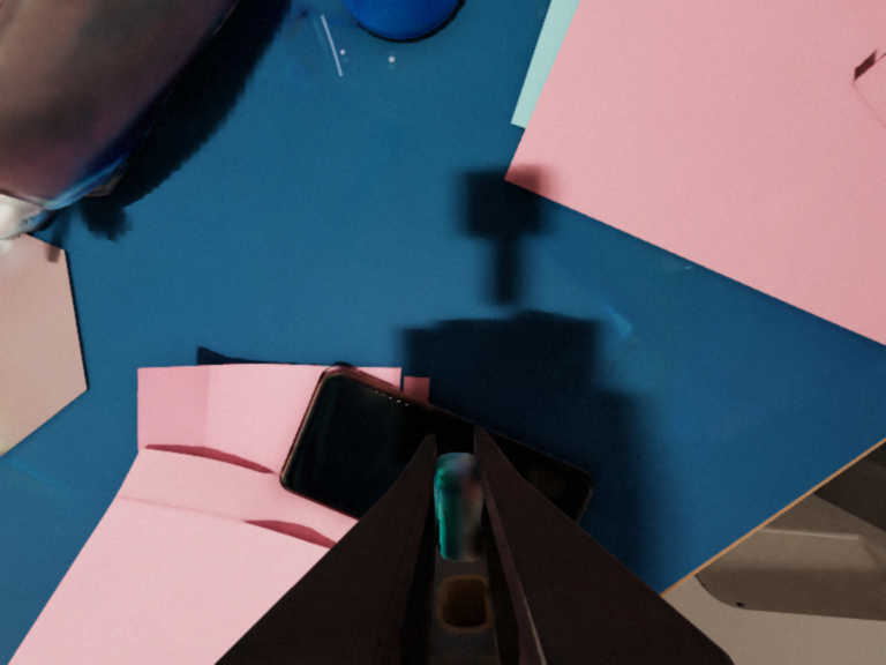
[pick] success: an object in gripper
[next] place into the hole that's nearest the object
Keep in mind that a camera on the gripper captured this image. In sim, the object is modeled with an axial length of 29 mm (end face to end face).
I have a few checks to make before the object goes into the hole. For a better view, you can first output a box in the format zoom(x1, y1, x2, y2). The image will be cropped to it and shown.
zoom(340, 325, 680, 665)
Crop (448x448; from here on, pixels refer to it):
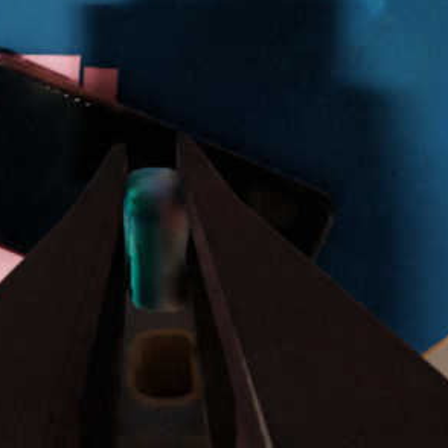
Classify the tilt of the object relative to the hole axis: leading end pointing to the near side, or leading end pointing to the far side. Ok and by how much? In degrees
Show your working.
Leading end at (159,293)
20 mm back along its center line: (156,212)
If it were straight, that would be at (151,211)
The difference has a component of 0.9 px to the near side
At about 2.53 px/mm, that's 0.9 / 2.53 = 0.4 mm
Its tail end leans asin(0.4 / 20) = 1° that way, so its leading end points to the far side
=> 1 deg to the far side
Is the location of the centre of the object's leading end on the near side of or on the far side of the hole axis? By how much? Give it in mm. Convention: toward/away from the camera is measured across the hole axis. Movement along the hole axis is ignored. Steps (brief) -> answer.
Leading end at (159,293), hole at (165,363)
Gap along the axis ≈ 21.7 mm
Pushed straight in, it lands at (167,378)
Its miss has a component of 14.7 px to the near side
Scale that way ≈ 3.97 px/mm
Offset = 14.7 / 3.97 = 3.7 mm
=> 3.7 mm to the near side
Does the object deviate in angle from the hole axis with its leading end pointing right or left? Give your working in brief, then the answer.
Leading end at (159,293)
20 mm back along its center line: (156,212)
If it were straight, that would be at (151,211)
The difference has a component of 4.6 px right
At about 4.37 px/mm, that's 4.6 / 4.37 = 1.1 mm
Its tail end leans asin(1.1 / 20) = 3° that way, so its leading end points left
=> Left
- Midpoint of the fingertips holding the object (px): (151,157)
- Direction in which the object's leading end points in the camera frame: [0.04, 0.99, 0.10]
